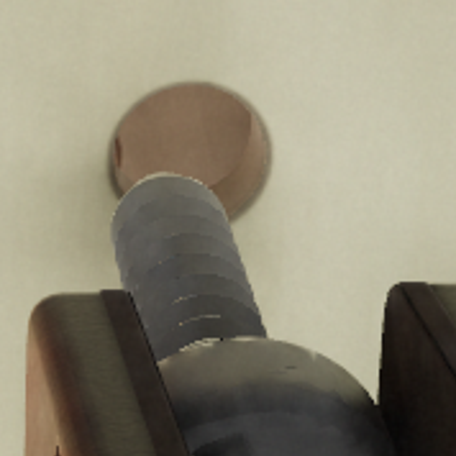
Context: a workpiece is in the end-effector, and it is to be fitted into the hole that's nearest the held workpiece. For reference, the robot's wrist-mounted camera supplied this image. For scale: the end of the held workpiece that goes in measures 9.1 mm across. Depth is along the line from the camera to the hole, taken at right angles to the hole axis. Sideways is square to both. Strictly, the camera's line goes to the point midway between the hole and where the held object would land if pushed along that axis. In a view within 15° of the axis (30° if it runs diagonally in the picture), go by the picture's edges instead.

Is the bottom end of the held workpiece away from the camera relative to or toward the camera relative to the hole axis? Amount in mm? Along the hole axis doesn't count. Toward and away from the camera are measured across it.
Away, 2 mm

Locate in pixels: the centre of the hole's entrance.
[189, 159]

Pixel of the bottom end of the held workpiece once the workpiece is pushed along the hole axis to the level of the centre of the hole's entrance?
[158, 195]

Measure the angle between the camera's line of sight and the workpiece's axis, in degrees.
25.6 degrees

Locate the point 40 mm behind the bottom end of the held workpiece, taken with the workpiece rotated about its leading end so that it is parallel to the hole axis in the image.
[227, 417]

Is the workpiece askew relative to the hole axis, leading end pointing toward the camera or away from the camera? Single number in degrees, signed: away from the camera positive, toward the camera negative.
-4.0

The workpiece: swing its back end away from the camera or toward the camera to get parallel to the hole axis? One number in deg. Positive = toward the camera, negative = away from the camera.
+4.0

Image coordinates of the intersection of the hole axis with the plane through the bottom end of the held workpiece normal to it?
[193, 168]

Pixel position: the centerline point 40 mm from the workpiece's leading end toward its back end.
[234, 454]

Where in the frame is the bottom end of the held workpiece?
[161, 204]

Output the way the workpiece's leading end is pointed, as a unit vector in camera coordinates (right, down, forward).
[0.04, -0.42, 0.91]

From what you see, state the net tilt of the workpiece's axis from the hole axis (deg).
4.0 degrees
